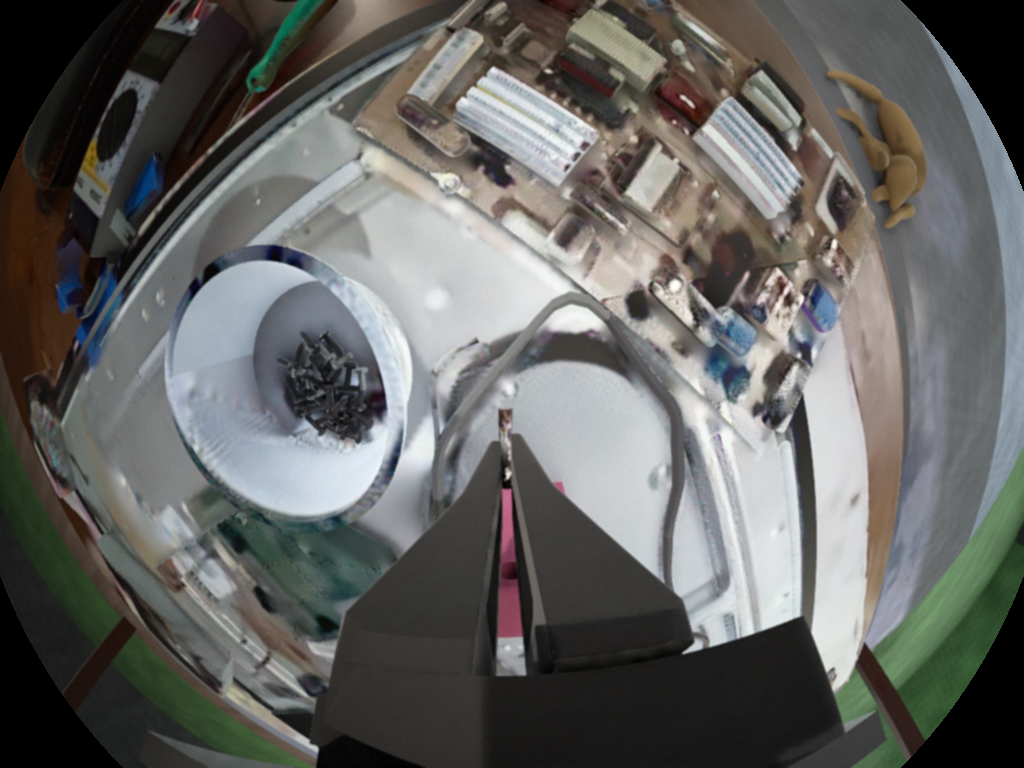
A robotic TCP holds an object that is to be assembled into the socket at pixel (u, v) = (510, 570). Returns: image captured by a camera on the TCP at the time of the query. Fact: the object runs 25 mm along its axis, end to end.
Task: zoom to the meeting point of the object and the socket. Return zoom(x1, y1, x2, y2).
zoom(400, 330, 680, 610)
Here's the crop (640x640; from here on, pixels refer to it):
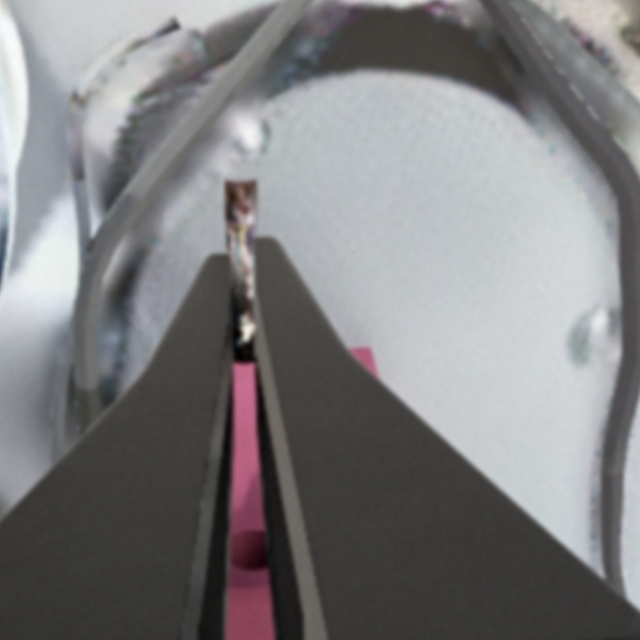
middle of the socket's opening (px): (253, 549)
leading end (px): (244, 357)
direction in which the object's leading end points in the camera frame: [0.03, 0.99, 0.16]
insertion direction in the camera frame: [0.03, 0.96, 0.26]
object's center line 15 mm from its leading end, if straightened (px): (239, 258)
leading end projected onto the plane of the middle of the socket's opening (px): (251, 514)

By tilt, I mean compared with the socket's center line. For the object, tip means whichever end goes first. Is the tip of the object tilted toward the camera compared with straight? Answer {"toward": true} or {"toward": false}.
{"toward": true}

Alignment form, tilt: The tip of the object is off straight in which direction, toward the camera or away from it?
The tip is off straight by 6.1° toward the camera.

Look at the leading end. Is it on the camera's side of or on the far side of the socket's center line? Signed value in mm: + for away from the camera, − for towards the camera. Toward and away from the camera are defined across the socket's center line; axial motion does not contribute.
8.0

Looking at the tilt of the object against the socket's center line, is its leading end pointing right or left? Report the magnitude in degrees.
0.0°
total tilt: 6.1°
